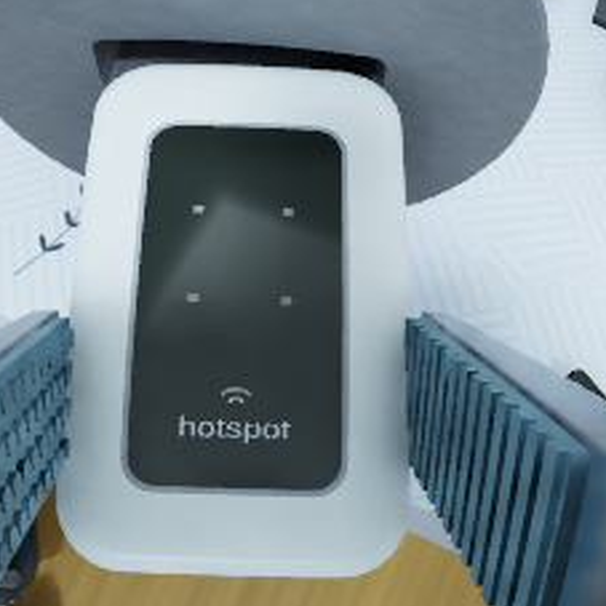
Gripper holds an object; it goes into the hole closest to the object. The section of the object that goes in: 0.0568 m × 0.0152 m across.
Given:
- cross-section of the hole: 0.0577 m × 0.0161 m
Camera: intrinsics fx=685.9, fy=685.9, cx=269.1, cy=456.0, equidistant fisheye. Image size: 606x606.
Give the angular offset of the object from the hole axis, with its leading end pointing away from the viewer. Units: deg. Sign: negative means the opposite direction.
-5
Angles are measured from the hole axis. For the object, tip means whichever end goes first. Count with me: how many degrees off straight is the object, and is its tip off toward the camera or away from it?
5 degrees, toward the camera.
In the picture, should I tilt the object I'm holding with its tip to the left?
No
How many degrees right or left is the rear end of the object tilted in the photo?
6° right.
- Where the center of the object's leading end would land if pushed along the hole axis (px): (251, 72)
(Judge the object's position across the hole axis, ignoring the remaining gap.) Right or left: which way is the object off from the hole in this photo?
It's off to the right.
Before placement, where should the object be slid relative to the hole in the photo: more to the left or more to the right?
It should be slid more to the left.
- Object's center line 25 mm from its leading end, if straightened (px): (231, 182)
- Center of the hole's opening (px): (237, 71)
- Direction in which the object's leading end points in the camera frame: [0.03, -0.99, 0.10]
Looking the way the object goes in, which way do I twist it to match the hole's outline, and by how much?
Counterclockwise, 3°
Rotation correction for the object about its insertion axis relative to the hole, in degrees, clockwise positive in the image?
-3
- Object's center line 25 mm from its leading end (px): (244, 190)
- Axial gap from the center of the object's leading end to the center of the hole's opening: 3 mm
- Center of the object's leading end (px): (249, 82)
